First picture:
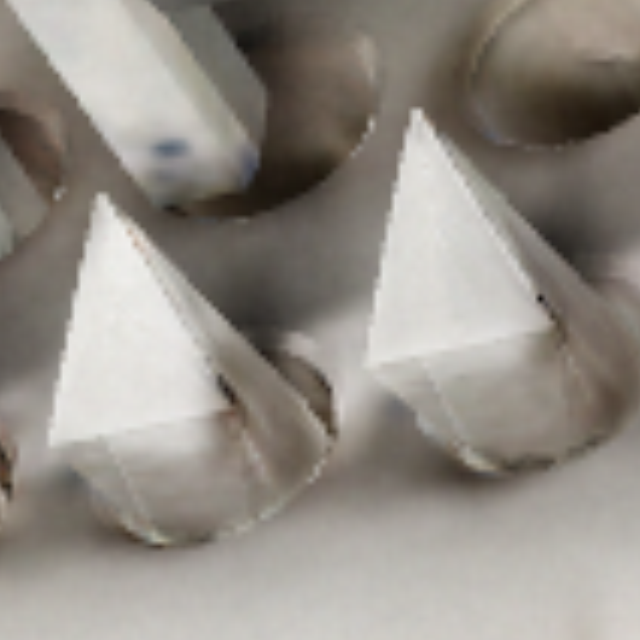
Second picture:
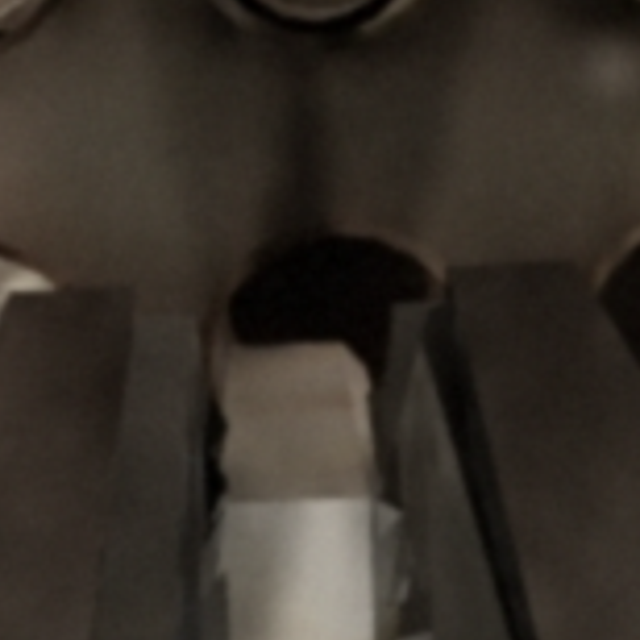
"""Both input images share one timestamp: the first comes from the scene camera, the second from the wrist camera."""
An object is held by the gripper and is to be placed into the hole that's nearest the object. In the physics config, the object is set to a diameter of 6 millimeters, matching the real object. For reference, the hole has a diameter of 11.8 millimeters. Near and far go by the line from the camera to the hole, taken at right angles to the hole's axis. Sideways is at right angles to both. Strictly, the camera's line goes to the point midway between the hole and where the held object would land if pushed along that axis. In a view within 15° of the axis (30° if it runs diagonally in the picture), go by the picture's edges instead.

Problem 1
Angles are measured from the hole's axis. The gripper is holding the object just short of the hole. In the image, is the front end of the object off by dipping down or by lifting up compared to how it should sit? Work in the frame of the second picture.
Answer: up
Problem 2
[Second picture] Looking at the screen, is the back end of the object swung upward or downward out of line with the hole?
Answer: downward
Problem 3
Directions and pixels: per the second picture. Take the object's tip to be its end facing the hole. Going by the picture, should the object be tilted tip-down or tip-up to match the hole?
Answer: tip-down
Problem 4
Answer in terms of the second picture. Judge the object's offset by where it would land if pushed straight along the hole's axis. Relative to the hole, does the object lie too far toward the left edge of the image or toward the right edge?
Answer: It lies too far toward the left edge.
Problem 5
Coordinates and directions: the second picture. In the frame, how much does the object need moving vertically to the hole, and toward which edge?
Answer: 1.8 mm, toward the top edge
